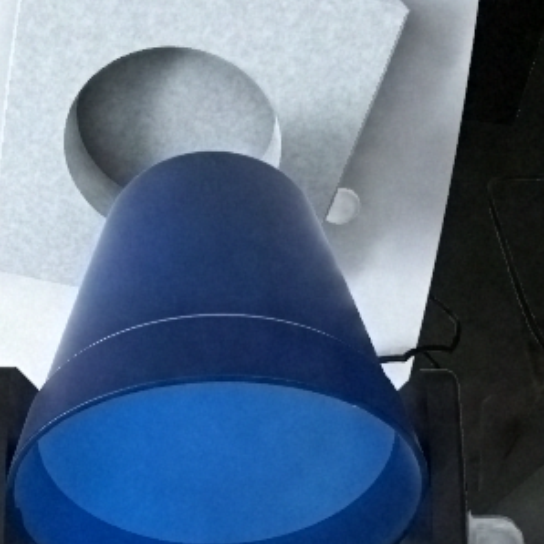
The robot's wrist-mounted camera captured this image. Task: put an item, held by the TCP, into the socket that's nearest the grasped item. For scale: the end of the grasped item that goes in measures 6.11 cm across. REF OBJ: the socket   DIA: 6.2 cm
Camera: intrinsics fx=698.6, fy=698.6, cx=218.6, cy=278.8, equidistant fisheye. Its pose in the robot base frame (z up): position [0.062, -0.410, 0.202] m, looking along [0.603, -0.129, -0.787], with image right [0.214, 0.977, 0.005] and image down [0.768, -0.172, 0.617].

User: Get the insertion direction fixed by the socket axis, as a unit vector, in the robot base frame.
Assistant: [0.00, 0.00, -1.00]
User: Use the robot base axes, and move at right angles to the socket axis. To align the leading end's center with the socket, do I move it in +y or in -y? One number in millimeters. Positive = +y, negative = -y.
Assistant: -8
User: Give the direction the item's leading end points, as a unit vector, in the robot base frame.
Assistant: [-0.01, -0.01, -1.00]
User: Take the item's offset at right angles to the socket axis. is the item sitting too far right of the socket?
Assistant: yes
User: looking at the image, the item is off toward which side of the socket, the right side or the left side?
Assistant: the right side
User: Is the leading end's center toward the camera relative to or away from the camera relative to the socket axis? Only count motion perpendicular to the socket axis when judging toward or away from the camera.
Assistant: away
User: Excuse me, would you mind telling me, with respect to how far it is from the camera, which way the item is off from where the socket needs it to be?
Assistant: Too far from the camera
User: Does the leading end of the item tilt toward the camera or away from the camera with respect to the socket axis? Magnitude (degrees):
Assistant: toward, 1°
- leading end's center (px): [211, 241]
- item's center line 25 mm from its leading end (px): [213, 303]
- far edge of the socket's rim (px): [168, 239]
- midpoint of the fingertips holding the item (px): [217, 342]
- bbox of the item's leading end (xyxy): [106, 148, 317, 319]
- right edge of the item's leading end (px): [315, 246]
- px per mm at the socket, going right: 3.5
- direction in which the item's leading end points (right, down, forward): [-0.02, -0.63, 0.78]
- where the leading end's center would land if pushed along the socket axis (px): [211, 194]
